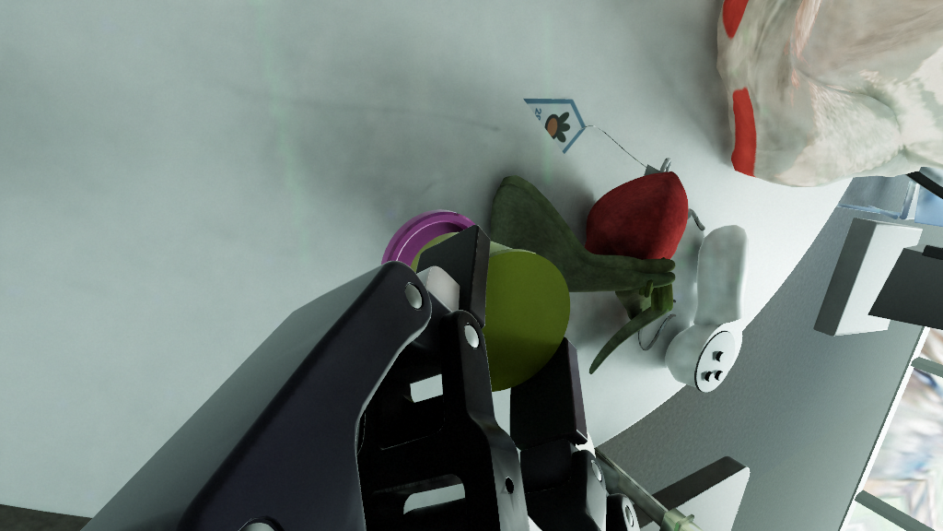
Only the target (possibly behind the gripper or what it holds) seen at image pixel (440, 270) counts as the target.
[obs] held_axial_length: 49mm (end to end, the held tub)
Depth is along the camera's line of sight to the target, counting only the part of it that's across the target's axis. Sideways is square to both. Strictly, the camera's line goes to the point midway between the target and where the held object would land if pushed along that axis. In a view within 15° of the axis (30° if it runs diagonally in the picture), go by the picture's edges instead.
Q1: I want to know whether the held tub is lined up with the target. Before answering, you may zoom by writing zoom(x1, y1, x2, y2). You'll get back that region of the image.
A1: zoom(310, 120, 620, 430)
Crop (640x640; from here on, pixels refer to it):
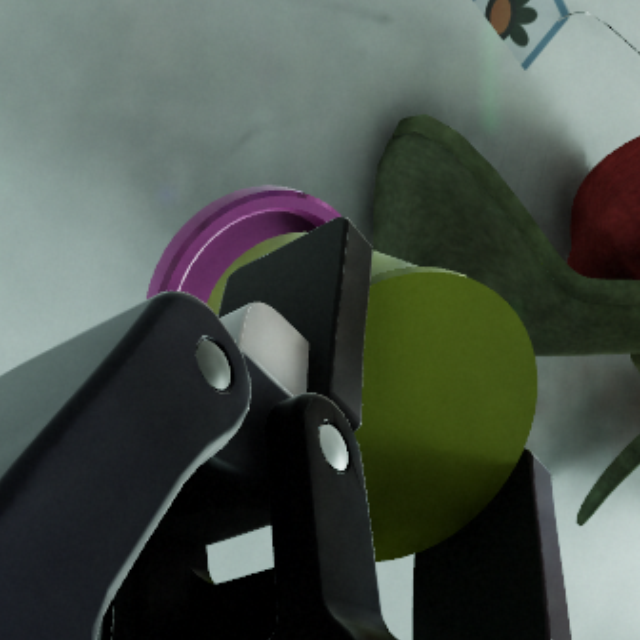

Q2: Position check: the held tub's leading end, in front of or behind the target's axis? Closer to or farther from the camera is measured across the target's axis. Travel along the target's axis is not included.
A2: In front

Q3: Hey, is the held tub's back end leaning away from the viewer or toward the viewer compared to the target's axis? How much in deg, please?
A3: Toward, 8°

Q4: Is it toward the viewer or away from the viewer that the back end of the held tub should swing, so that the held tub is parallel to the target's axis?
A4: Away

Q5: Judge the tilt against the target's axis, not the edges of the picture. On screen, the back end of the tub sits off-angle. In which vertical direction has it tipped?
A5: Down

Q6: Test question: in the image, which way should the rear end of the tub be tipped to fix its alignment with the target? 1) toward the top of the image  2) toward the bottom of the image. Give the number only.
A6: 1
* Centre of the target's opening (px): [269, 311]
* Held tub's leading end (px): [290, 323]
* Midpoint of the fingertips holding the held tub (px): [394, 367]
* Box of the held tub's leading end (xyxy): [198, 230, 376, 412]
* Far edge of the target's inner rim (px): [336, 353]
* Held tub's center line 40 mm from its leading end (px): [385, 405]
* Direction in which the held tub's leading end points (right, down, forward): [-0.41, -0.30, 0.86]
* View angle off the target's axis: 36°
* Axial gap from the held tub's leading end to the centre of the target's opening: 12.3 mm
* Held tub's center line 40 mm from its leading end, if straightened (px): [418, 404]
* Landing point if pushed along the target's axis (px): [259, 304]
